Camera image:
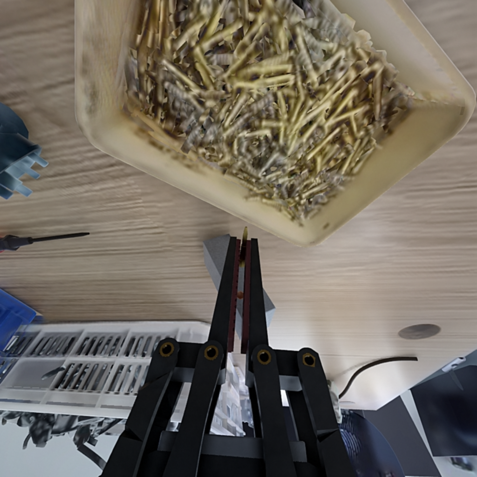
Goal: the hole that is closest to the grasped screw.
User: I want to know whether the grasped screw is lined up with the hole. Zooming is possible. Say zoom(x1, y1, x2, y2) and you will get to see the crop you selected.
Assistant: zoom(190, 210, 300, 320)
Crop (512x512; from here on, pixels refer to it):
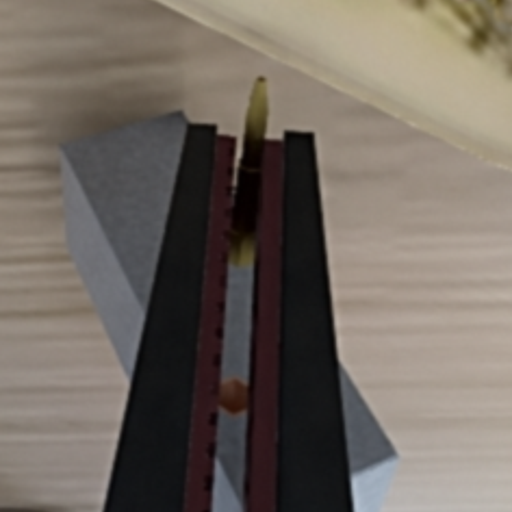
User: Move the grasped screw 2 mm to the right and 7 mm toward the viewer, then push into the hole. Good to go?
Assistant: No. Swing the grasped screw's back end 16° toward the viewer, pivoting on its leading end. Then make that move, and slide it straight in.
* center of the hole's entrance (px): [234, 396]
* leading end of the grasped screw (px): [239, 256]
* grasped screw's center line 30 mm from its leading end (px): [259, 96]
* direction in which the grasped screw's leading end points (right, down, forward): [-0.09, 0.87, 0.49]
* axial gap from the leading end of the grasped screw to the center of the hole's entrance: 32 mm
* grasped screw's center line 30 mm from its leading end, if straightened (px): [254, 129]
